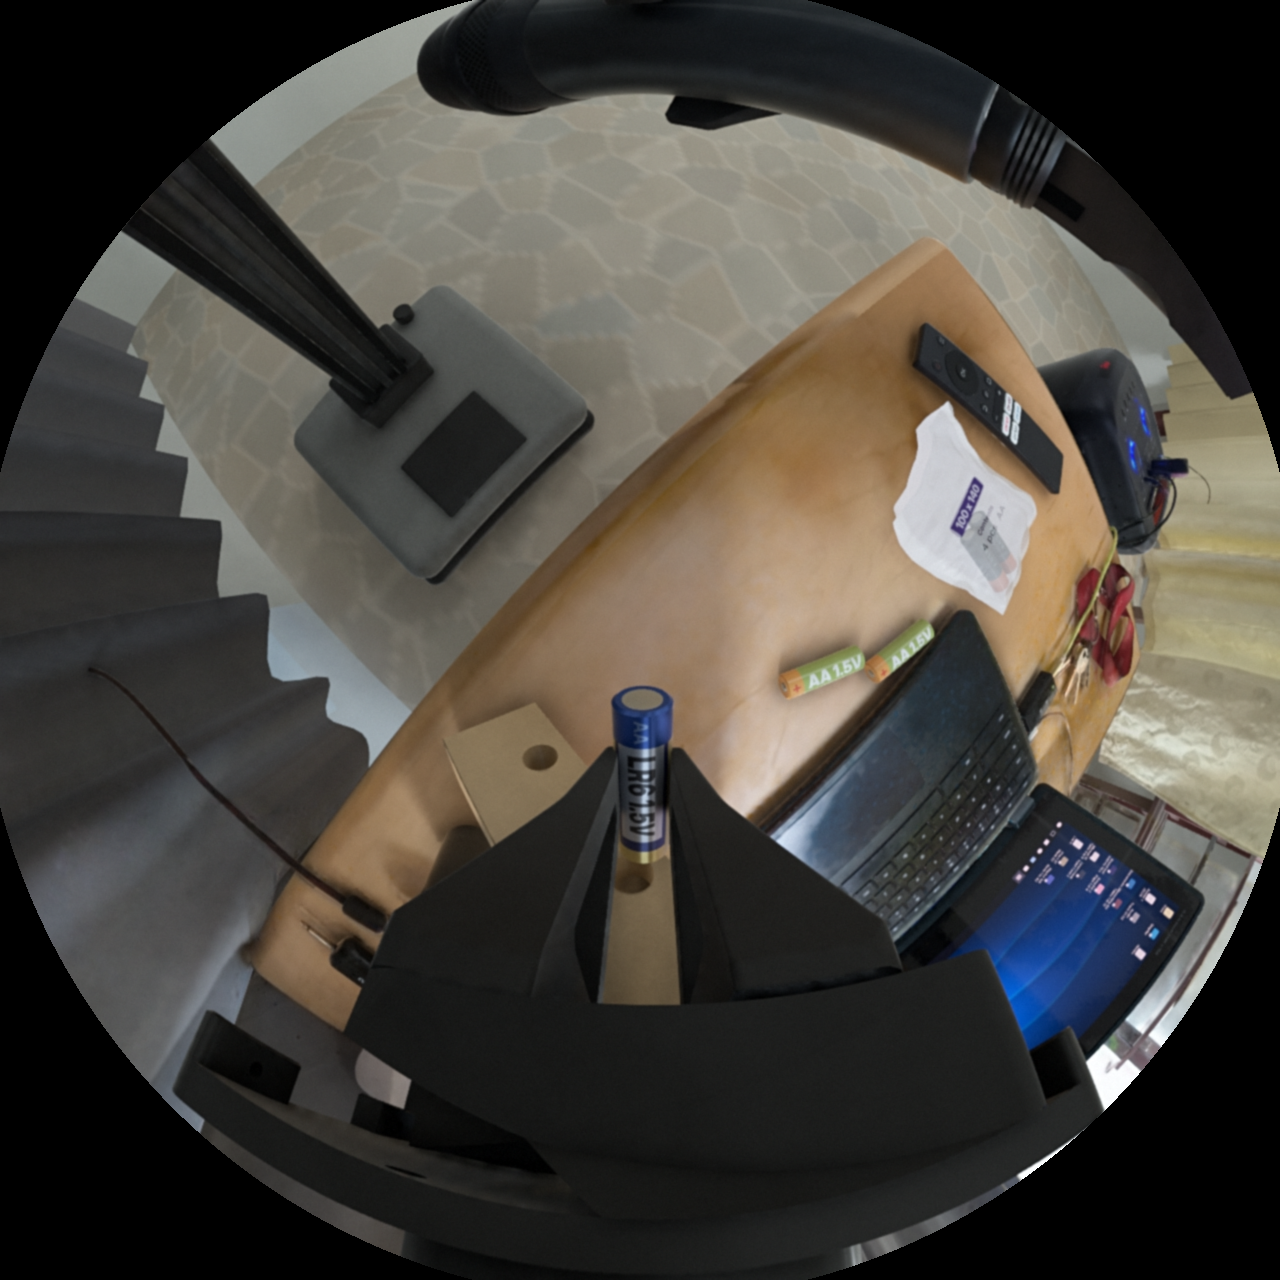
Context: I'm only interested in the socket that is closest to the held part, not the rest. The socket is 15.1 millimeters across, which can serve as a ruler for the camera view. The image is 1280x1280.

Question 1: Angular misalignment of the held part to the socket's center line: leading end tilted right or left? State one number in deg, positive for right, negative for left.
0
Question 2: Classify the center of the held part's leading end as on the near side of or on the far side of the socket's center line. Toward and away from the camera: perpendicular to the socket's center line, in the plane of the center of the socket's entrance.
near side
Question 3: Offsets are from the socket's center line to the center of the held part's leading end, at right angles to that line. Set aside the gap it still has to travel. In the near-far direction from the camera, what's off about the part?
It's too near the camera.
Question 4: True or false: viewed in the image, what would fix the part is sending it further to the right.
False
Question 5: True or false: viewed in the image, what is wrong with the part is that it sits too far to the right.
True
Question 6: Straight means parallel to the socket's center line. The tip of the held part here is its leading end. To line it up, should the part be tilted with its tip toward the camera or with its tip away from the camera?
Tilt it 10° with its tip away from the camera.
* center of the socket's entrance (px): (631, 873)
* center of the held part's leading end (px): (643, 847)
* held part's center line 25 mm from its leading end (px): (643, 783)
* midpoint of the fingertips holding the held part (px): (644, 765)
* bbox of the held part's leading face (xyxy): [618, 830, 668, 865]
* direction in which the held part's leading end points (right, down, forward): [0.01, 0.93, 0.38]
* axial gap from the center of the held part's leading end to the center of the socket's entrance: 19.9 mm
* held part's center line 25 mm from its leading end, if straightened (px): (643, 795)
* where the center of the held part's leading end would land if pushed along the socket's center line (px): (643, 879)
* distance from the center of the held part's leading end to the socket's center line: 4.5 mm
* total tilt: 10°
